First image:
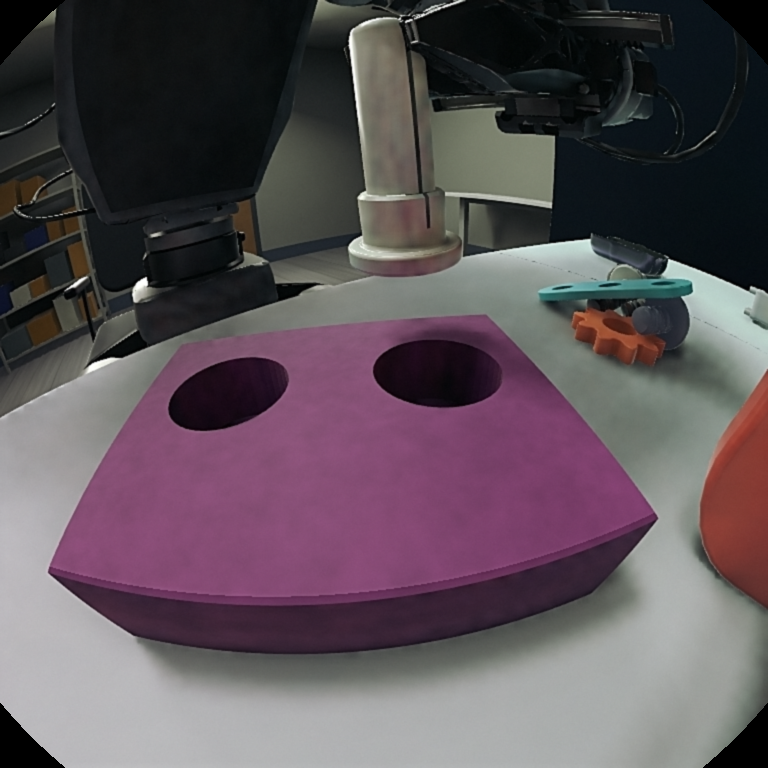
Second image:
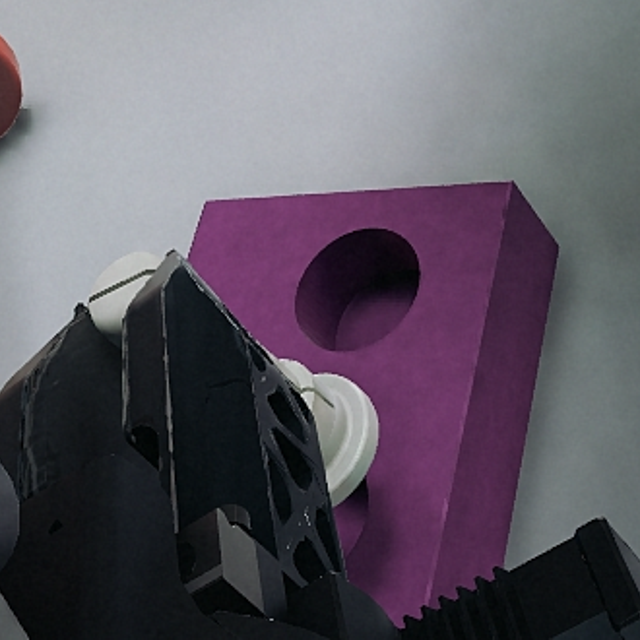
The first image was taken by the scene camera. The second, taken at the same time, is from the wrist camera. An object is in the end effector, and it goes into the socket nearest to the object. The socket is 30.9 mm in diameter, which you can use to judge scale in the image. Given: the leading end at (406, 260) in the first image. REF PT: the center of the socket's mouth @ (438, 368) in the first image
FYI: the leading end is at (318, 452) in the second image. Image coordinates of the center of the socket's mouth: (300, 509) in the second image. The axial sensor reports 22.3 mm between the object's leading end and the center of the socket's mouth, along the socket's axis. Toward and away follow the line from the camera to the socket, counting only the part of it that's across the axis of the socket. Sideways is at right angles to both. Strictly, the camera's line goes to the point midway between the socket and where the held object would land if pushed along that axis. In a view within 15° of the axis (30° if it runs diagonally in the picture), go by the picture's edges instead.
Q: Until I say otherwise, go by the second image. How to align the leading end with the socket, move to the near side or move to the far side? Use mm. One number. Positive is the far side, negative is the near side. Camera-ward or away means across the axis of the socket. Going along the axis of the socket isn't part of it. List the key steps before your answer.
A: The second image: leading end at (318, 452), socket at (300, 509)
The first image: leading end at (406, 260), socket at (438, 368)
Let g be the gap along the axis, d the offset away from the second image's camera, and s the offset downward in the second image
s ≈ -11.0 mm
In the second image it looks 2.9 mm out along the axis: 0.59 g + 0.81 d + 0.03 s = 2.9
In the first image it looks 26.2 mm out along the axis: 0.86 g - 0.5 d - 0.08 s = 26.2
Solving: g = 22.3 mm, d = -12.3 mm
=> 12.3
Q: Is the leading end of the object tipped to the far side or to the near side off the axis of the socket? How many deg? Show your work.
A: If it were straight, the object would be seen about 37° from end-on
It's seen about 44° from end-on
Its tail end leans 44 - 37 = 7° to the far side, so its leading end points to the near side
=> near side, 7°
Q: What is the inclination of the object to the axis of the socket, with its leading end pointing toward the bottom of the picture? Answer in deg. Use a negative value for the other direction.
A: 1
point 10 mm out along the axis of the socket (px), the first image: (440, 329)
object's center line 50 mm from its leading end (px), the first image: (387, 58)
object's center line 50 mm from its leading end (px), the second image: (151, 313)
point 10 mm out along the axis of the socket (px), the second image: (275, 492)
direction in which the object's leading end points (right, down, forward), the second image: [0.59, 0.56, 0.58]
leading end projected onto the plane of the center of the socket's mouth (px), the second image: (372, 494)
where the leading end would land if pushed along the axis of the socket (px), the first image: (406, 340)
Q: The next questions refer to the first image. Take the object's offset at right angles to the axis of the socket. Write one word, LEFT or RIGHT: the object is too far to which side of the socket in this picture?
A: LEFT
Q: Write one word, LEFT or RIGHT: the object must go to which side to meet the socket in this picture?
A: RIGHT
